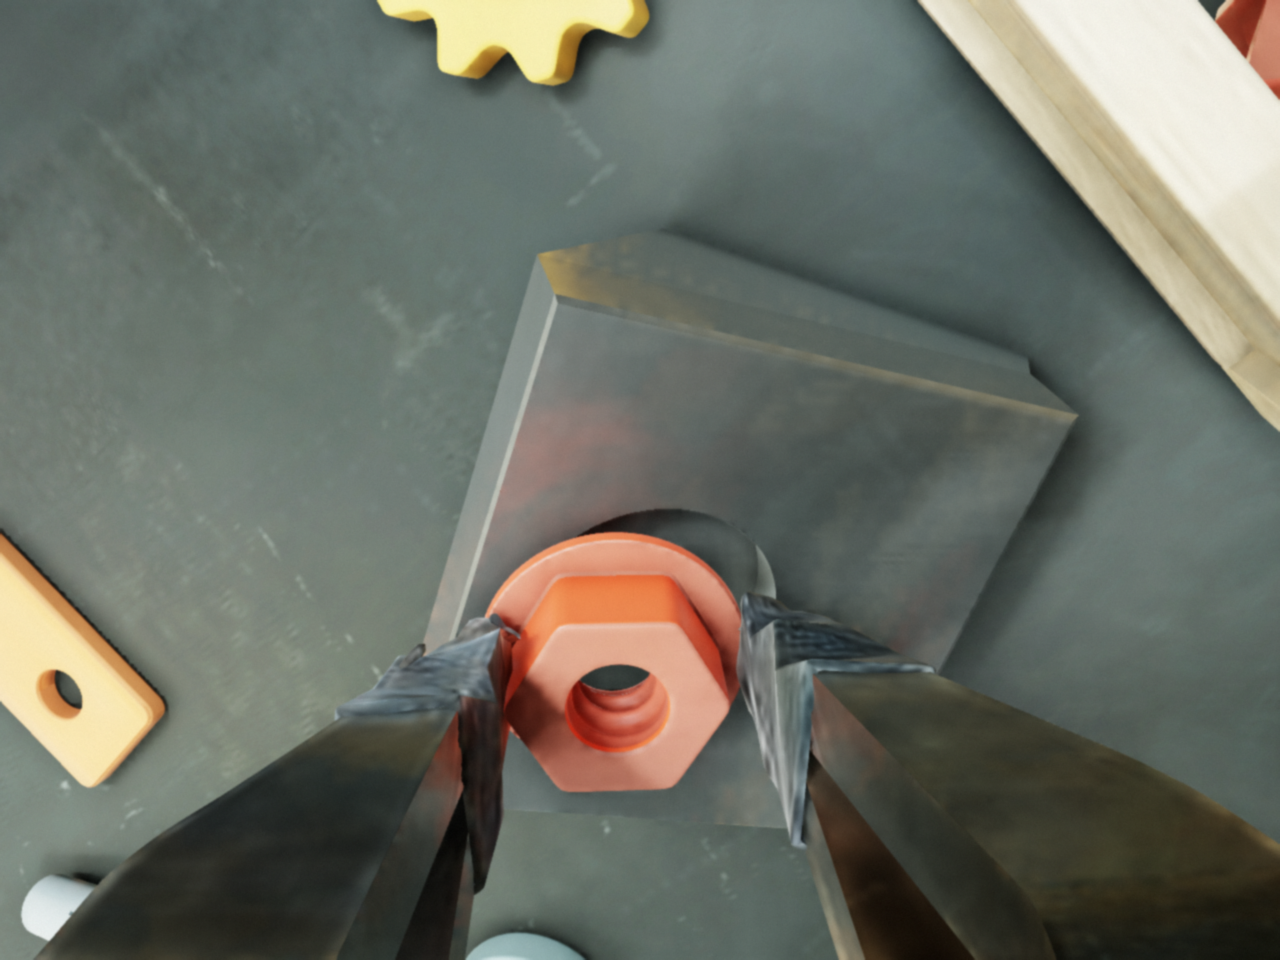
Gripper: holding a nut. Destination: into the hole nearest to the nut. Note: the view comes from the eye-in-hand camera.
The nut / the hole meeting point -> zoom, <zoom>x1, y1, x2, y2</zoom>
<zoom>210, 210, 910, 910</zoom>
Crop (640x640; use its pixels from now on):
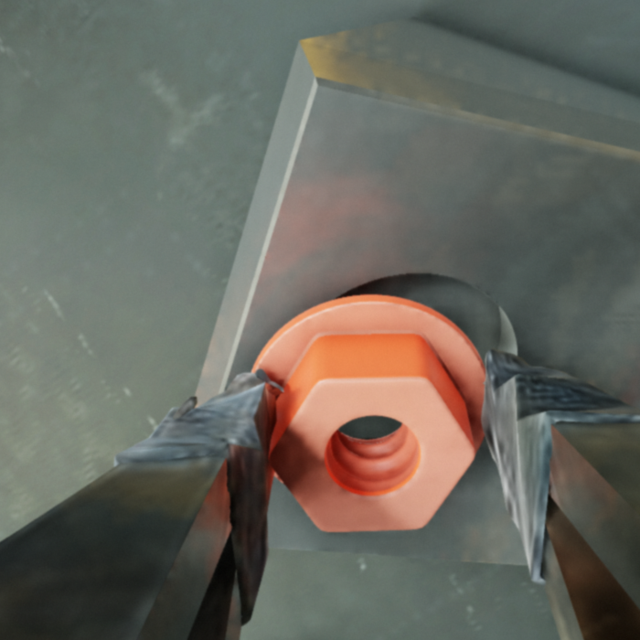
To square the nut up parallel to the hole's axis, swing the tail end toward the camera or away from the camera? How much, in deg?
Away, 9 deg
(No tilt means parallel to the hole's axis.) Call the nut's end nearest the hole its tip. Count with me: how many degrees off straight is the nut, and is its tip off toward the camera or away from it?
9 degrees, away from the camera.
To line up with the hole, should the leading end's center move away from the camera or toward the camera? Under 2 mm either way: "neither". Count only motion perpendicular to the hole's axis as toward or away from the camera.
Away
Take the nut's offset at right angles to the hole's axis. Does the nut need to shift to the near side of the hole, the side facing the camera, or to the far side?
far
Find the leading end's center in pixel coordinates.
[368, 401]
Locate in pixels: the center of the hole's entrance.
[400, 377]
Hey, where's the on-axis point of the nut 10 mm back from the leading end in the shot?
[371, 441]
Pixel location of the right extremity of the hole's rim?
[515, 336]
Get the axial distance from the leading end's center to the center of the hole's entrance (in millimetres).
10.4 mm
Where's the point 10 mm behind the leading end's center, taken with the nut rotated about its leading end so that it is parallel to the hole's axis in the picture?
[383, 447]
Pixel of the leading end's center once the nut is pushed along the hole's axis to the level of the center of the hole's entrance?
[354, 357]
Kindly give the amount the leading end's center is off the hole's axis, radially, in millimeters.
8.8 mm
